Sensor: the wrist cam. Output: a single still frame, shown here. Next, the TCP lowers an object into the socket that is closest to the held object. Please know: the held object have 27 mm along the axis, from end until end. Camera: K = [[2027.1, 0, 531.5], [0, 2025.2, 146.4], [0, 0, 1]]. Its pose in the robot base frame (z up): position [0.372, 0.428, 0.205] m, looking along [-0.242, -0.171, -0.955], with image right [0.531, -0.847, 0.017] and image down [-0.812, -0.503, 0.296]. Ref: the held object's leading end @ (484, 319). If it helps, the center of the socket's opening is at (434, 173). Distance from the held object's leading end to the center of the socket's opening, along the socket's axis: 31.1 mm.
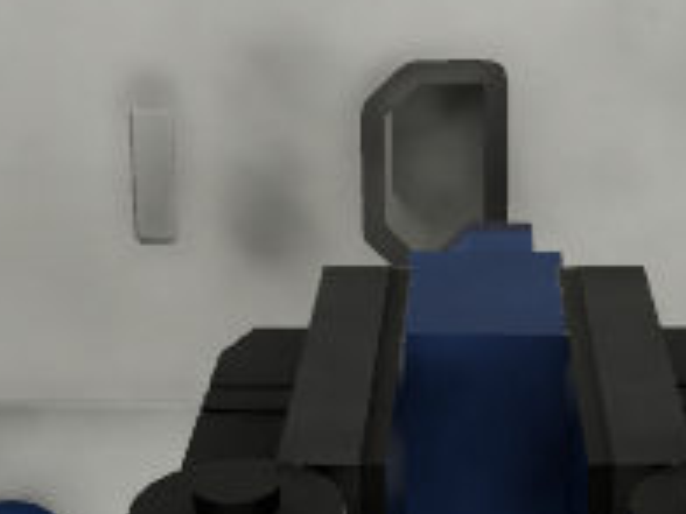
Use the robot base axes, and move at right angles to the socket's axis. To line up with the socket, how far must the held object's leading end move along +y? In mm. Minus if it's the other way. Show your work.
Move right ≈ -5.2 mm, along [0.48, -0.88, 0.00]
Move farther from the camera ≈ -2.6 mm, along [-0.88, -0.48, 0.00]
y: -5.2 × -0.88 + -2.6 × -0.48 = 5.8 mm
Final answer: 5.8
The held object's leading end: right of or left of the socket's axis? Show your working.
Leading end at (484, 319), socket at (434, 173)
Gap along the axis ≈ 31.1 mm
Pushed straight in, it lands at (485, 200)
Its miss has a component of 52.2 px right
Scale that way ≈ 10.14 px/mm
Offset = 52.2 / 10.14 = 5.1 mm
Final answer: right
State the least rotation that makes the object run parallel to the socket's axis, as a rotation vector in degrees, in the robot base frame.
[-1, 1, 0]
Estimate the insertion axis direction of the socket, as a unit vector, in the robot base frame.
[0.00, 0.00, -1.00]
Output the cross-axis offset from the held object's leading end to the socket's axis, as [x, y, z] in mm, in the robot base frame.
[-0.2, 5.8, 0.0]
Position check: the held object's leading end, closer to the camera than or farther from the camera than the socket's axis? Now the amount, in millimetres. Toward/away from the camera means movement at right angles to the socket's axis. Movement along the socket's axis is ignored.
farther, 2.6 mm
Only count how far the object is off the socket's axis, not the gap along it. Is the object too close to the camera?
No.
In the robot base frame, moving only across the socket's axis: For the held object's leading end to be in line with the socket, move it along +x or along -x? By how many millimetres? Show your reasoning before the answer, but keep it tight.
Move right ≈ -5.2 mm, along [0.48, -0.88, 0.00]
Move farther from the camera ≈ -2.6 mm, along [-0.88, -0.48, 0.00]
x: -5.2 × 0.48 + -2.6 × -0.88 = -0.2 mm
Final answer: -x, 0.2 mm
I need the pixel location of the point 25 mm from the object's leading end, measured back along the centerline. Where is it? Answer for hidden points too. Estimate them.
(484, 457)
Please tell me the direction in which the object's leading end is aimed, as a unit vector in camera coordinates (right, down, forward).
[-0.02, -0.32, 0.95]
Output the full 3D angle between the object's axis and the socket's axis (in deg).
1 deg
